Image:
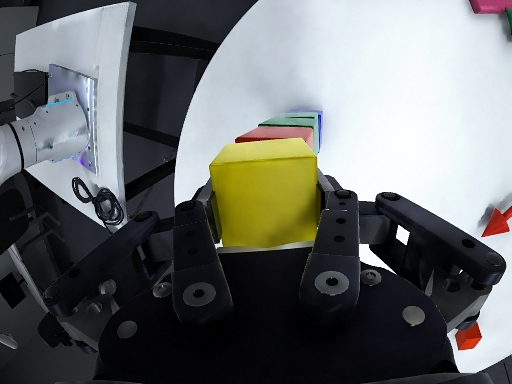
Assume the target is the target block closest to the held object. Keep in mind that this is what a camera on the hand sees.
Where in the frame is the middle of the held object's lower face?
(266, 177)
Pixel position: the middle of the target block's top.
(269, 172)
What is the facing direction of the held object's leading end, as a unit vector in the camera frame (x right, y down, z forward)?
[0.03, -0.38, 0.92]
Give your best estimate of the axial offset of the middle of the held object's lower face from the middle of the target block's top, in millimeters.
9.1 mm
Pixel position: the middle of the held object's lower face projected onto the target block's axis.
(265, 177)
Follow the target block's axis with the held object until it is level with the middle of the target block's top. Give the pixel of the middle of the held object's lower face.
(270, 172)
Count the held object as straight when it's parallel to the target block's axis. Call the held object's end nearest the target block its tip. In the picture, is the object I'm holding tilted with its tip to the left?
Yes
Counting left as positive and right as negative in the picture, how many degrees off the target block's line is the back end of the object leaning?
-17.0°
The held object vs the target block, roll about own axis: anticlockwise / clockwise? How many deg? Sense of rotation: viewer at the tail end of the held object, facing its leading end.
anticlockwise, 3.3°
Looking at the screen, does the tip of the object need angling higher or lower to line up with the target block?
Higher
